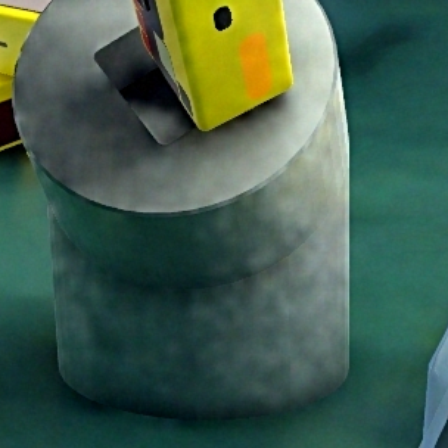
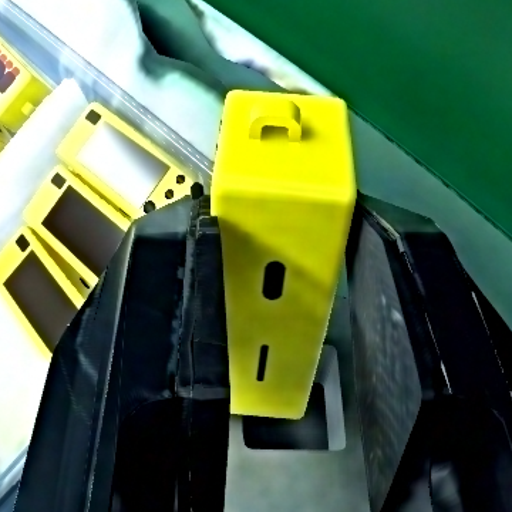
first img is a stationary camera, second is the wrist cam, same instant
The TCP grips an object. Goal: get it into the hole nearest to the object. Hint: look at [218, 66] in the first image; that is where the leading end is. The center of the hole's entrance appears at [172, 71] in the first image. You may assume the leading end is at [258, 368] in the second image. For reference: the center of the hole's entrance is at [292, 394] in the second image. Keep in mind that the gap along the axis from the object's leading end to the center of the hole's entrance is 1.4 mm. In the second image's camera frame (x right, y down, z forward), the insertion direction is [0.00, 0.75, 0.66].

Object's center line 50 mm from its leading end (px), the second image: [280, 188]
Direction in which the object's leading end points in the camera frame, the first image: [0.15, 0.48, 0.87]
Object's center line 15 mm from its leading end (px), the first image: [208, 19]
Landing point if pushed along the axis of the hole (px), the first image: [219, 70]
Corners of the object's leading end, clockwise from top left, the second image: [218, 318], [305, 326], [302, 423], [205, 414]

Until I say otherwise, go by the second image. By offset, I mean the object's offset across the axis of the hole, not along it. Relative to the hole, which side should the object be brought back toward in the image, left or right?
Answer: Right

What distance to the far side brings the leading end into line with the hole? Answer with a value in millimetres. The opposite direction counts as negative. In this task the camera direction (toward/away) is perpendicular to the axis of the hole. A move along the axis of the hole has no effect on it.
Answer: -4

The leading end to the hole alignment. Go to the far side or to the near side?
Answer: Near side

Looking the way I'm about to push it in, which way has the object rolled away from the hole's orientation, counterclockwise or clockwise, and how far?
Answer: Clockwise, 5°.

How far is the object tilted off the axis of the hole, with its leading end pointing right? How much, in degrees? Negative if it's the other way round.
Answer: 1

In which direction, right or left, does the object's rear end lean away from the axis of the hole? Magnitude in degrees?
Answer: Left, 1°
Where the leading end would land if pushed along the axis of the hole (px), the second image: [258, 371]
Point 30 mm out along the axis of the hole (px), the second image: [316, 304]

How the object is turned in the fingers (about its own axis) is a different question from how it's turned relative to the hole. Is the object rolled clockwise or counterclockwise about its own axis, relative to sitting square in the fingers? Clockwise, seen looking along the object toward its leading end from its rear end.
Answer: Clockwise

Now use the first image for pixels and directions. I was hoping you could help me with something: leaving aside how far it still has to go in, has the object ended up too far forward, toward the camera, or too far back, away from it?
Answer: forward

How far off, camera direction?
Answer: 3 mm too close to the camera.

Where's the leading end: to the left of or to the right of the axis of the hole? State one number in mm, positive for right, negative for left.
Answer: 9

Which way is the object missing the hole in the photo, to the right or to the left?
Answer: It's missing it to the right.
